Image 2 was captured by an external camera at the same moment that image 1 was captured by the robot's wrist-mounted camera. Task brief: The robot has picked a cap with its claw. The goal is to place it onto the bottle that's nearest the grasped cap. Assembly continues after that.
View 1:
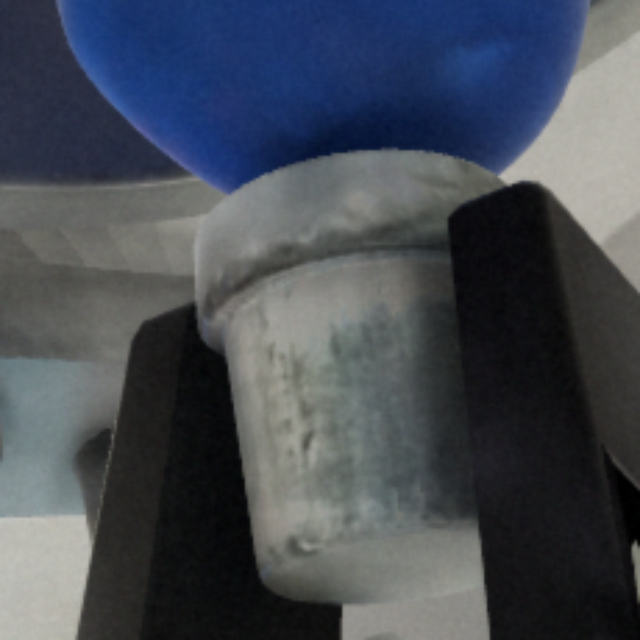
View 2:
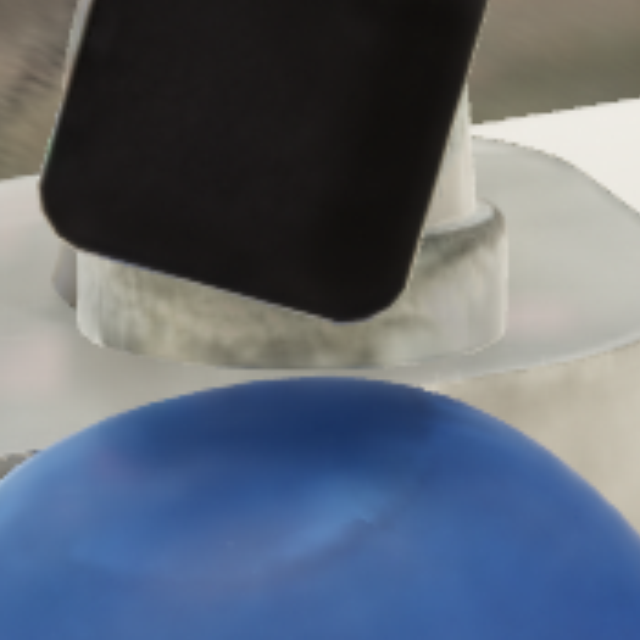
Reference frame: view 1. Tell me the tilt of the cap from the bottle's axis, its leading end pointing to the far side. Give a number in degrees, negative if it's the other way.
-1
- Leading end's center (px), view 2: (291, 332)
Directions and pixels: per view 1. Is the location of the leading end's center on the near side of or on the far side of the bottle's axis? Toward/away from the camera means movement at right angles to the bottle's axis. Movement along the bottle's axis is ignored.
Far side
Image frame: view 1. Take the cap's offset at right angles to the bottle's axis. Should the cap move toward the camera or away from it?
toward
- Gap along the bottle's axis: 3 mm
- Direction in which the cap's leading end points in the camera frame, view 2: [0.00, 0.98, 0.20]
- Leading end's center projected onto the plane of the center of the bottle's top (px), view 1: (346, 200)
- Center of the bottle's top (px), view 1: (388, 174)
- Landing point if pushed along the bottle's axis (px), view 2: (293, 379)
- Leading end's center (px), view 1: (357, 232)
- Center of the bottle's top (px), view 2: (295, 402)
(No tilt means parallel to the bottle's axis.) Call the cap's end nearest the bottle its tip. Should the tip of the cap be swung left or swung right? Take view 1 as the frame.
It should be swung left.
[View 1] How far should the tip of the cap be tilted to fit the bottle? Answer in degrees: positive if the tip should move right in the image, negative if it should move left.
-9°
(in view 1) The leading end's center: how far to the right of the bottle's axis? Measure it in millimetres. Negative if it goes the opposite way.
-4
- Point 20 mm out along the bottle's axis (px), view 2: (279, 80)
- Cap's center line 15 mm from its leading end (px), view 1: (384, 426)
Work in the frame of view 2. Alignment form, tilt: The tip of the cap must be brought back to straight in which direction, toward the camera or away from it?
The tip must be brought back 9° away from the camera.
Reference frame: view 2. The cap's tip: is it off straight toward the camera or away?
Toward, by 9°.
